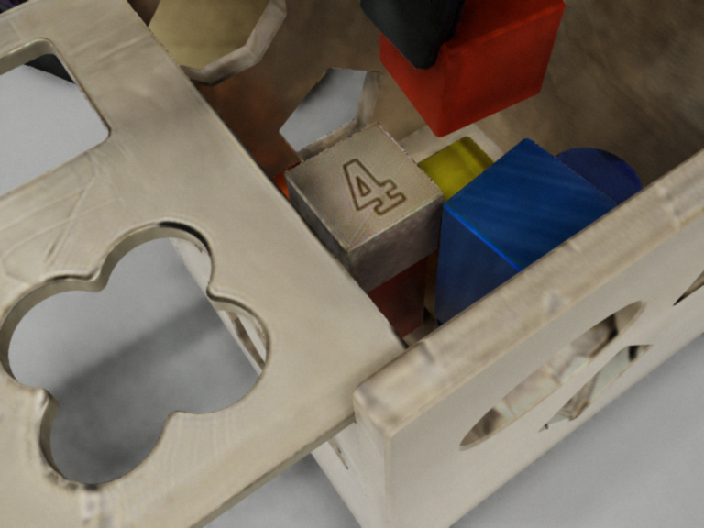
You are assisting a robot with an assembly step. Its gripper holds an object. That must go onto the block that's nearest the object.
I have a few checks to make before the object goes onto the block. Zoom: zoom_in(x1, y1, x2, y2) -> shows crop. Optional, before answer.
zoom_in(300, 0, 640, 340)
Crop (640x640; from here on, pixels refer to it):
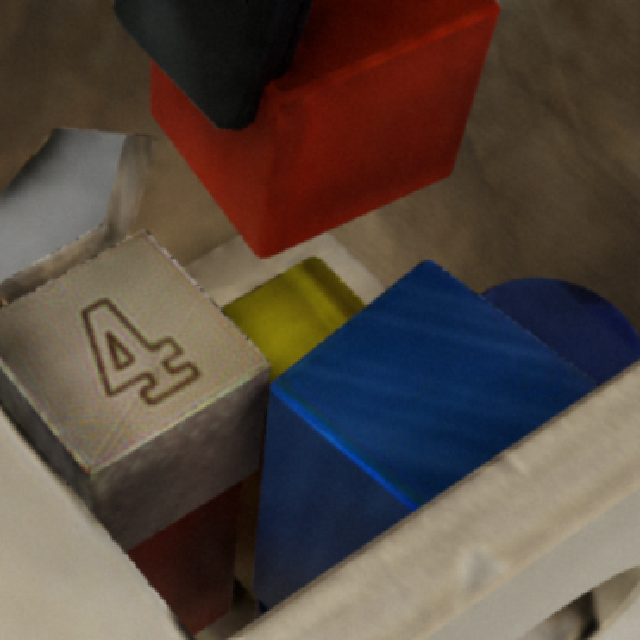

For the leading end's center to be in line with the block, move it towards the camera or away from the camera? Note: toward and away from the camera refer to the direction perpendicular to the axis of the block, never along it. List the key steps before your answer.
Leading end at [298, 144], block at [300, 346]
Gap along the axis ≈ 44.5 mm
Pushed straight on, it lands at [276, 350]
Its miss has a component of 6.6 px towards the camera
Scale that way ≈ 5.18 px/mm
Offset = 6.6 / 5.18 = 1.3 mm
Final answer: Away

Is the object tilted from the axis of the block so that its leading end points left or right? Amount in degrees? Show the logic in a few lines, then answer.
Leading end at [298, 144]
20 mm back along its center line: [315, 22]
If it were straight, that would be at [311, 18]
The difference has a component of 5.0 px right
At about 8.76 px/mm, that's 5.0 / 8.76 = 0.6 mm
Its back end leans asin(0.6 / 20) = 2° that way, so its leading end points left
Final answer: Left, 2°

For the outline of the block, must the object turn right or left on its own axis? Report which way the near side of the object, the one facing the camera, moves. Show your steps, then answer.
Across its leading end, its midline runs from [200, 186] to [391, 103]
Matched to the block, that would run from [207, 194] to [385, 96]
So it's rolled about 6° left
Final answer: Right

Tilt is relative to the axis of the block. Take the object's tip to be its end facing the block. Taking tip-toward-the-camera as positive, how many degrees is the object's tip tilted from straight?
-2 degrees
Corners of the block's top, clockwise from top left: [175, 329], [316, 248], [430, 362], [283, 452]
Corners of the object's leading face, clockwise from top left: [146, 112], [332, 34], [455, 177], [259, 265]
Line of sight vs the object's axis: 43°
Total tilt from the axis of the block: 2°
